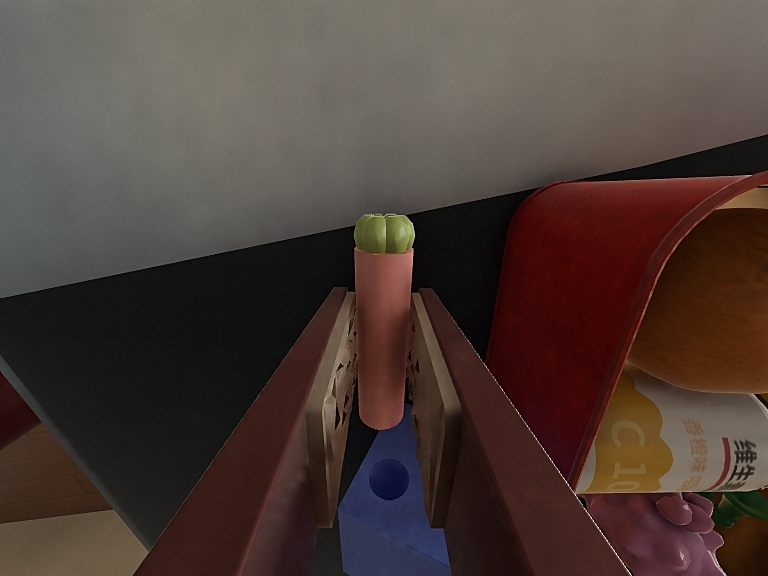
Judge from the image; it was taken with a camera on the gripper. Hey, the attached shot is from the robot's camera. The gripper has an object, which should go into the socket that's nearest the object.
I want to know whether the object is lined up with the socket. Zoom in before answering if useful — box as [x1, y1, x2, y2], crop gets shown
[200, 166, 610, 576]
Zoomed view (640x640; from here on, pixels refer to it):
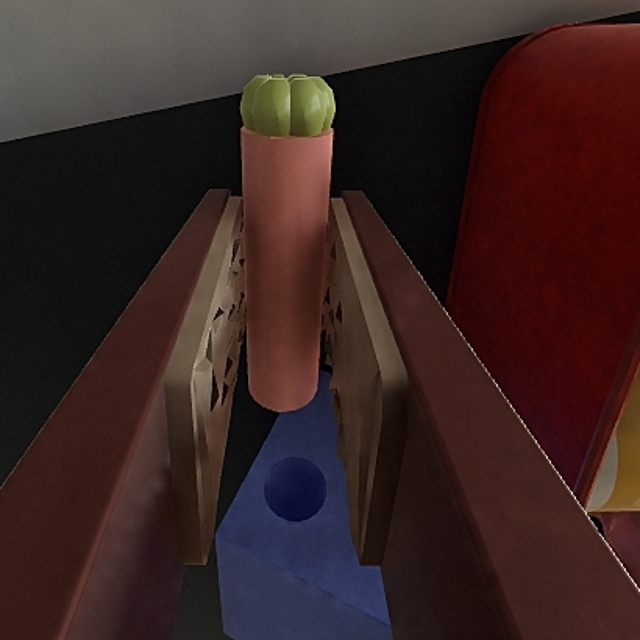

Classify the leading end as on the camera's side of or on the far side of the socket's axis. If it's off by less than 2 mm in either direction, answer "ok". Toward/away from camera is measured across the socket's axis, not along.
Camera's side

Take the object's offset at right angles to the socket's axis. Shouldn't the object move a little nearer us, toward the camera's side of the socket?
No

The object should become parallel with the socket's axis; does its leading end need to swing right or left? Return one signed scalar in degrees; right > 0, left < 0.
1

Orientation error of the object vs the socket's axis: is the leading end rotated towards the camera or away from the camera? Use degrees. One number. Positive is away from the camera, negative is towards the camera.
0
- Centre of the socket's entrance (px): [295, 487]
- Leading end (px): [282, 388]
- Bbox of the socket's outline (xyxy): [263, 456, 326, 521]
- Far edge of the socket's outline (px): [295, 456]
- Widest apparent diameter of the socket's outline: 65 px
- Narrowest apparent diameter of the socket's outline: 62 px
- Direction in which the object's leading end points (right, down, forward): [-0.02, 0.94, 0.34]
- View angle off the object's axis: 44 deg
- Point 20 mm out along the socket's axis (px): [296, 420]
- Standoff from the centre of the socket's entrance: 33.6 mm
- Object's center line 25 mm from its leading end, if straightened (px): [283, 269]
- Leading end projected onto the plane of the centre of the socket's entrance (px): [282, 511]
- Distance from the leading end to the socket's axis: 5.7 mm
